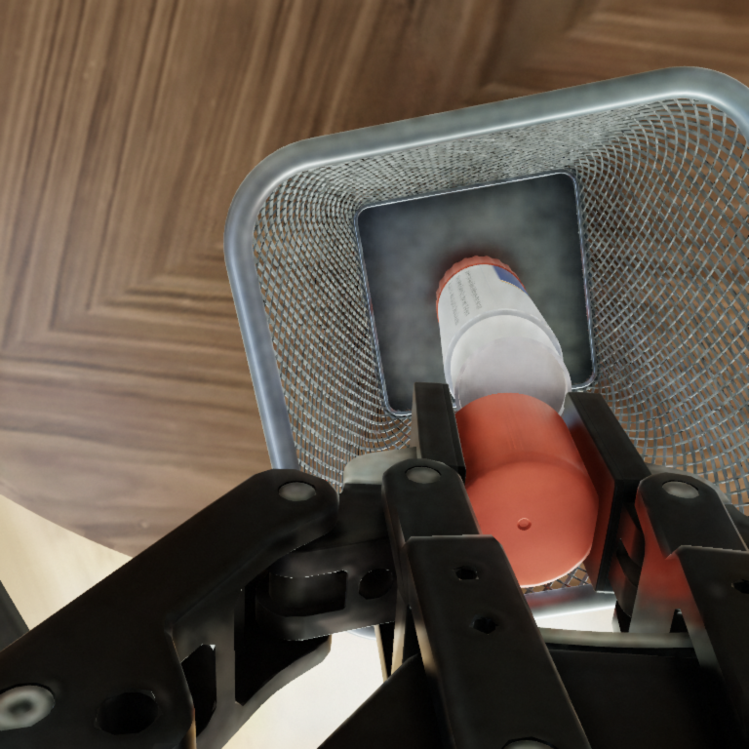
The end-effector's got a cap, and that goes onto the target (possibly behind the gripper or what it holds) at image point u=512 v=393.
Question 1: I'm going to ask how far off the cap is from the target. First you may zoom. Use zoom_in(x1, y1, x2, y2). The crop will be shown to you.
zoom_in(250, 280, 600, 630)
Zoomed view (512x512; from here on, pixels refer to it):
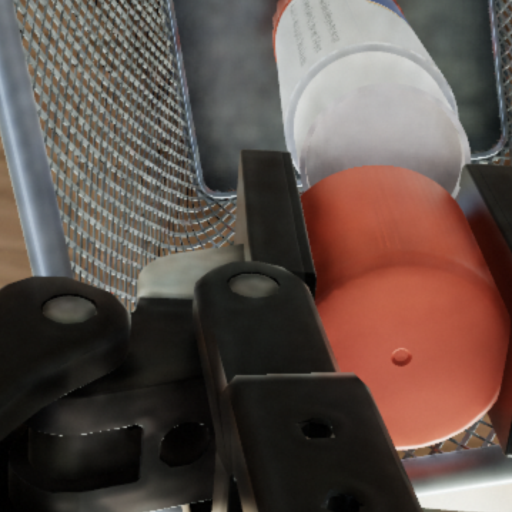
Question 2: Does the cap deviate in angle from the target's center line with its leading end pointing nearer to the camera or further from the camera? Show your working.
Leading end at (372, 255)
20 mm back along its center line: (394, 331)
If it were straight, that would be at (389, 317)
The difference has a component of 15.9 px further from the camera
At about 7.72 px/mm, that's 15.9 / 7.72 = 2.1 mm
Its tail end leans asin(2.1 / 20) = 6° that way, so its leading end points nearer to the camera
=> Nearer
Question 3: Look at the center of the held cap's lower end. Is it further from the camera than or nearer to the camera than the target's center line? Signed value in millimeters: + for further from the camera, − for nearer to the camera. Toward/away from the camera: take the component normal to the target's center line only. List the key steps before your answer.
Leading end at (372, 255), target at (384, 165)
Gap along the axis ≈ 4.1 mm
Pushed straight on, it lands at (369, 244)
Its miss has a component of 71.4 px further from the camera
Scale that way ≈ 6.92 px/mm
Offset = 71.4 / 6.92 = 10.3 mm
=> 10.3
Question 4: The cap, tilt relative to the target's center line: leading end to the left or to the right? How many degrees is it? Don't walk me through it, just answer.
0°
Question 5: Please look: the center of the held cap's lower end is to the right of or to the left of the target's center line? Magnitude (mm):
Left, 5.2 mm
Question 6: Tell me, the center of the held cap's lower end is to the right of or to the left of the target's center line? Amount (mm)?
Left, 5.2 mm
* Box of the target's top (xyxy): [300, 82, 470, 244]
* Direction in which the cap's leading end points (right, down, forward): [0.01, -0.37, 0.93]
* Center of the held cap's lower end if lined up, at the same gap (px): (388, 174)
